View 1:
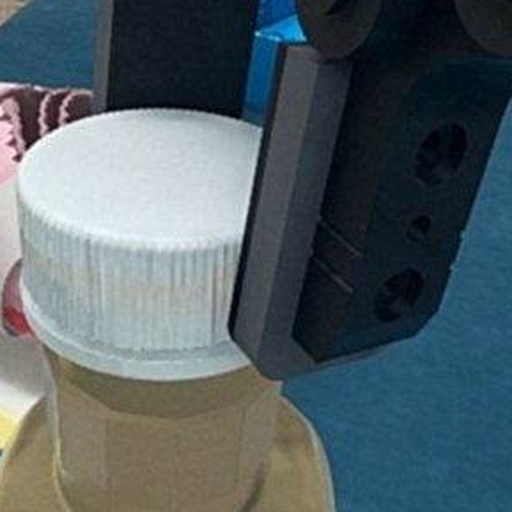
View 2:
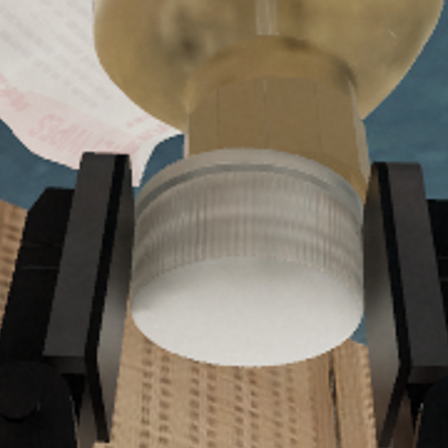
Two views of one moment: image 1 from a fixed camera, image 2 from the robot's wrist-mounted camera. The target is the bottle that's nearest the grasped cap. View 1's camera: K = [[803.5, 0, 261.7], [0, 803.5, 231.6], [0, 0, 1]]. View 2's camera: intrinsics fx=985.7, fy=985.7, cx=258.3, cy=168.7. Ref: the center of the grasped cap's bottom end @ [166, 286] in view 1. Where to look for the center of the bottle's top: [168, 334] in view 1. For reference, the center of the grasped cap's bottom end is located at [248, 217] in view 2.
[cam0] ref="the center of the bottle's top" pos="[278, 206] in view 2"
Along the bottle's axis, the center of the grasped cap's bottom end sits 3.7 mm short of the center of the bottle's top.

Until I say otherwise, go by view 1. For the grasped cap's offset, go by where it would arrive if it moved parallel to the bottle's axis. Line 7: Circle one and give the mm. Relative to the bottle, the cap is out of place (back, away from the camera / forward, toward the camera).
Back, away from the camera, 5.7 mm

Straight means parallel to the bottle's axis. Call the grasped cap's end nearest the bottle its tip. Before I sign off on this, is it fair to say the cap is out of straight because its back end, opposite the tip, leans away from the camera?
Yes

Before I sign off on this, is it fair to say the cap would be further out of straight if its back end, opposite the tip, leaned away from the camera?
Yes
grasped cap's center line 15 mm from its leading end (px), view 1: [167, 189]
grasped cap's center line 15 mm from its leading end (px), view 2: [246, 297]
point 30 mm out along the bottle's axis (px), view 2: [289, 369]
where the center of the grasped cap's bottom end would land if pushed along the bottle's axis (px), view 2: [247, 199]
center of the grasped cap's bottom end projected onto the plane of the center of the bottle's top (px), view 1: [165, 306]

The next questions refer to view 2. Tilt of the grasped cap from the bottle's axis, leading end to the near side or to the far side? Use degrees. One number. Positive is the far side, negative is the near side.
0

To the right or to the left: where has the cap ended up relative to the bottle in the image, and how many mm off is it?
To the left, 5.1 mm

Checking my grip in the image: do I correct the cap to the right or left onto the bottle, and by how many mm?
Right, 5.1 mm
